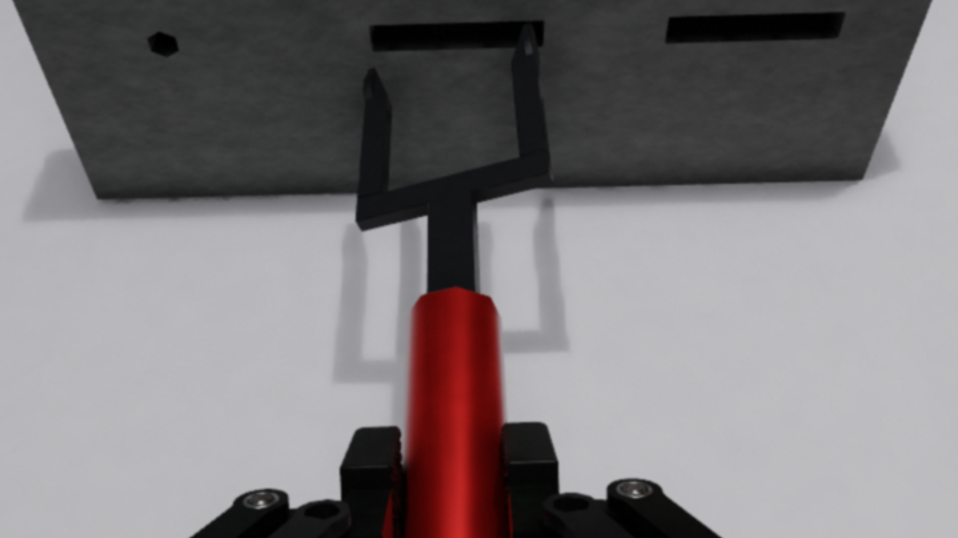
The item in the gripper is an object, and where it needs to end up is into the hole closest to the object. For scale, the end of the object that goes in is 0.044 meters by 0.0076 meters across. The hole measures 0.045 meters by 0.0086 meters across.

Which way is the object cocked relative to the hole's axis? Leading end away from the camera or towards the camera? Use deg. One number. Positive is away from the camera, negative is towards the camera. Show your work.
Leading end at [450, 51]
50 mm back along its center line: [452, 193]
If it were straight, that would be at [451, 195]
The difference has a component of 1.6 px towards the camera
At about 3.15 px/mm, that's 1.6 / 3.15 = 0.5 mm
Its tail end leans asin(0.5 / 50) = 1° that way, so its leading end points away from the camera
=> +1
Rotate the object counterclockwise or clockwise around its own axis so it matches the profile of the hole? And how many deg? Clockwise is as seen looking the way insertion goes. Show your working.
Across its leading end, its midline runs from [370, 74] to [533, 27]
Matched to the hole, that would run from [363, 54] to [536, 49]
So it's rolled about 18° counterclockwise
=> 18 degrees clockwise
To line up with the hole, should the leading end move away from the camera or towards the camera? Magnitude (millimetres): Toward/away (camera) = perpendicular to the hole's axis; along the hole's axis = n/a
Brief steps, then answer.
Leading end at [450, 51], hole at [457, 36]
Gap along the axis ≈ 6.6 mm
Pushed straight in, it lands at [449, 35]
Its miss has a component of 0.4 px towards the camera
Scale that way ≈ 3.08 px/mm
Offset = 0.4 / 3.08 = 0.1 mm
=> 0.1 mm away
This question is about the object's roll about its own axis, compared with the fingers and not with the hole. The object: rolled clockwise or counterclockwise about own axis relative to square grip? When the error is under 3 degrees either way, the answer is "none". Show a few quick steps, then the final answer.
Across its leading end, its midline runs from [370, 74] to [533, 27]
Square in the fingers, that would run from [363, 55] to [536, 48]
So it's rolled about 17° counterclockwise
=> Counterclockwise
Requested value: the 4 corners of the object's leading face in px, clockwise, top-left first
[367, 68], [530, 21], [535, 34], [373, 80]
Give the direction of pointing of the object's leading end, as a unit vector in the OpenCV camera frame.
[-0.01, -0.69, 0.72]
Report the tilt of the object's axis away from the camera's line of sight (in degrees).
38
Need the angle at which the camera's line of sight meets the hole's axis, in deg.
37
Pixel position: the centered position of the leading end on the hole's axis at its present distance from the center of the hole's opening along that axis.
[457, 52]
